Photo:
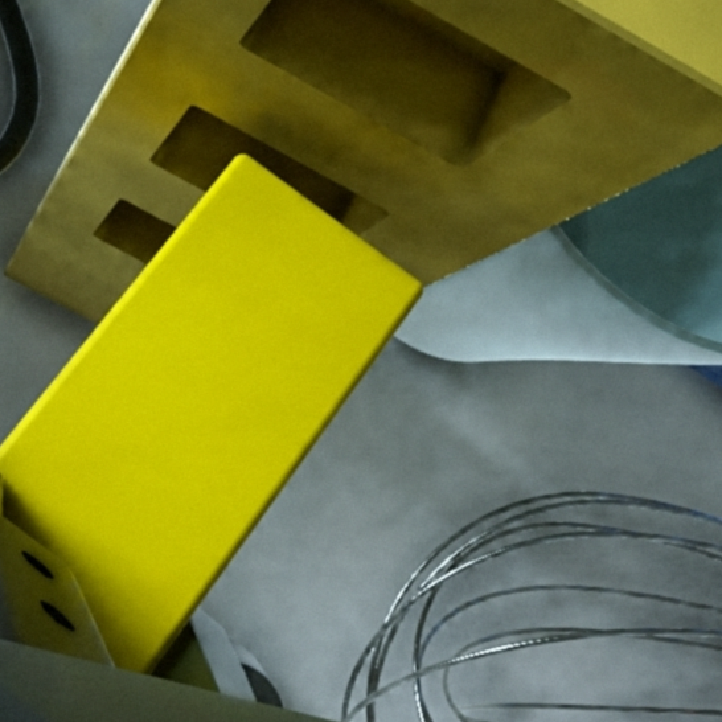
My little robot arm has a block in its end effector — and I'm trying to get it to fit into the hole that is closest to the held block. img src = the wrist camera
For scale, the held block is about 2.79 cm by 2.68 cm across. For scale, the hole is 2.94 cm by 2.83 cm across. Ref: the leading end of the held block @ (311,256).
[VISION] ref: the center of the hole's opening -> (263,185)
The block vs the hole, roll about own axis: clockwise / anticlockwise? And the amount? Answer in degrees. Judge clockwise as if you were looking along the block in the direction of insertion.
Anticlockwise, 8°

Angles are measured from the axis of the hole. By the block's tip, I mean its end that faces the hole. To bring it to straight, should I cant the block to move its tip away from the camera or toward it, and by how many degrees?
Tip toward the camera, 6°

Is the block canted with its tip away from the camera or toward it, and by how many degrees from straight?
Tip away from the camera, 6°

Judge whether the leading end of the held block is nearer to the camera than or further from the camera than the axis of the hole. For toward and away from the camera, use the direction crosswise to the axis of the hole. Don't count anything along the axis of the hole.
Nearer

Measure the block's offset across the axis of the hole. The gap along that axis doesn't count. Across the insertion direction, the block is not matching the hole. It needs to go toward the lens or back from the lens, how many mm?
Back from the lens, 11.9 mm.

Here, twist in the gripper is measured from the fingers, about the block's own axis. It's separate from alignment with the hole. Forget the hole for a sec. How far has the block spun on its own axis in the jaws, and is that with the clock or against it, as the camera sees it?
14 degrees against the clock

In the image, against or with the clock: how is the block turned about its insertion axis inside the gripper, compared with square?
against the clock
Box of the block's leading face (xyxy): [207, 146, 430, 352]
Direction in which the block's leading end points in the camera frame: [0.57, -0.73, 0.38]
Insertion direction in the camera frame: [0.42, -0.86, 0.28]
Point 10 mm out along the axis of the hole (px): (231,251)
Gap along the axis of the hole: 9.5 mm
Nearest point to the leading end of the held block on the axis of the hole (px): (232,247)
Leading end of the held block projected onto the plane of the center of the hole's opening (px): (342,190)
